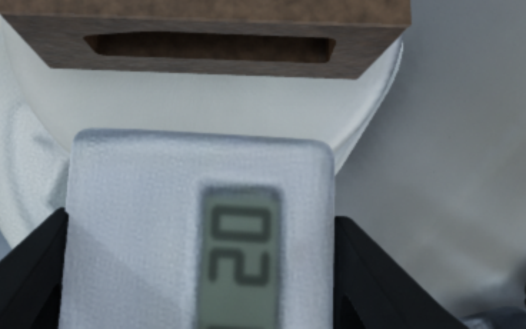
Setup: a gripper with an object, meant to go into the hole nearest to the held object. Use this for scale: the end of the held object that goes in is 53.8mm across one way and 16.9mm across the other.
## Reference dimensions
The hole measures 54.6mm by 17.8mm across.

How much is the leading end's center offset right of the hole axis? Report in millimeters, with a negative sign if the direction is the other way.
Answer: -0.4
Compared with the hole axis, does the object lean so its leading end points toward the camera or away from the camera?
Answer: Toward
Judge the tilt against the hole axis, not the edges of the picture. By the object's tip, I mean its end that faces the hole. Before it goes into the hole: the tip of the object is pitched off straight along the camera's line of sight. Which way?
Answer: Toward the lens
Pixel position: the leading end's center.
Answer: [204, 135]
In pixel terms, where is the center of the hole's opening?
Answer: [209, 47]
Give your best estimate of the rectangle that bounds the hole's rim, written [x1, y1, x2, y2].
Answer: [85, 31, 335, 62]
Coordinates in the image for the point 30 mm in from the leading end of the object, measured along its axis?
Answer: [196, 285]
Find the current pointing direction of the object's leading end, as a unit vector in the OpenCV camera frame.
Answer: [0.06, -0.98, 0.17]
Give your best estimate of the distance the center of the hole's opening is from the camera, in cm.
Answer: 12.4 cm
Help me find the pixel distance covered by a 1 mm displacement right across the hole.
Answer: 4.6
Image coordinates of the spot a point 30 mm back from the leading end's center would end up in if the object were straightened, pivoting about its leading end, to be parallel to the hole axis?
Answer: [198, 287]
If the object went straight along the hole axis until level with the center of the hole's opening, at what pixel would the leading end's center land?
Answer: [207, 44]
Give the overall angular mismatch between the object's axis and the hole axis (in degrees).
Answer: 3.5°
